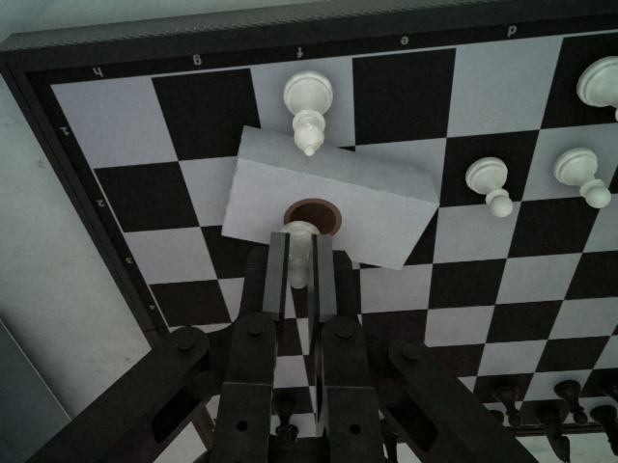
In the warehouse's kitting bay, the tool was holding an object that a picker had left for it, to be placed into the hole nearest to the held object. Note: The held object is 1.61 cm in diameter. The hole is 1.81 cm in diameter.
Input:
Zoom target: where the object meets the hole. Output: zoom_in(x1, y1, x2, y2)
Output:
zoom_in(240, 190, 360, 310)
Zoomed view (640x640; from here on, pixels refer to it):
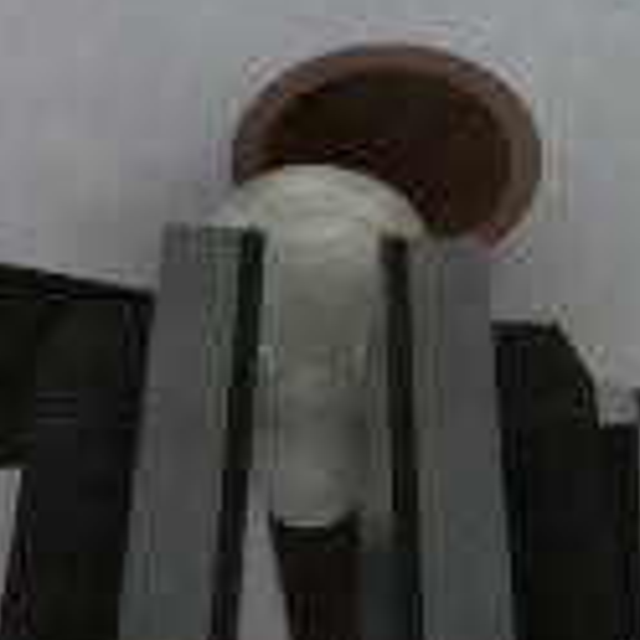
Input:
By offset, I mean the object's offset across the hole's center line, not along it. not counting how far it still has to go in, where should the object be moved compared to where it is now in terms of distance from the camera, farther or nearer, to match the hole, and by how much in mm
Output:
nearer, 5 mm
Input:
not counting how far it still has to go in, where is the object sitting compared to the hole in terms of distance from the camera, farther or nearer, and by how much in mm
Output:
farther, 5 mm
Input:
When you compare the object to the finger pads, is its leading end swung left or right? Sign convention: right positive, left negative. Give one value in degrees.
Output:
1
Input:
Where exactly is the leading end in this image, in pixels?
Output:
[316, 244]
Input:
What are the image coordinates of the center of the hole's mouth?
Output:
[385, 166]
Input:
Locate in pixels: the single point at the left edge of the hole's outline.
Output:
[259, 167]
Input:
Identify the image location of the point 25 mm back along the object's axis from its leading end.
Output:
[307, 502]
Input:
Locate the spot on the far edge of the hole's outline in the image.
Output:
[385, 258]
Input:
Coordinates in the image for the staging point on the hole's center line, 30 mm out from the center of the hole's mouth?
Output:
[393, 478]
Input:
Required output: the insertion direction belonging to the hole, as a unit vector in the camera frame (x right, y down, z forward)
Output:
[-0.01, -0.67, 0.74]
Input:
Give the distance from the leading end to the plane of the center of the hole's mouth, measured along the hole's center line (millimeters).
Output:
2 mm
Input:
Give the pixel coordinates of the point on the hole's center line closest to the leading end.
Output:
[386, 189]
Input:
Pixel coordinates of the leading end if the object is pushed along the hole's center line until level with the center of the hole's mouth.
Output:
[317, 221]
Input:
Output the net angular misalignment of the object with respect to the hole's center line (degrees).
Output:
1°
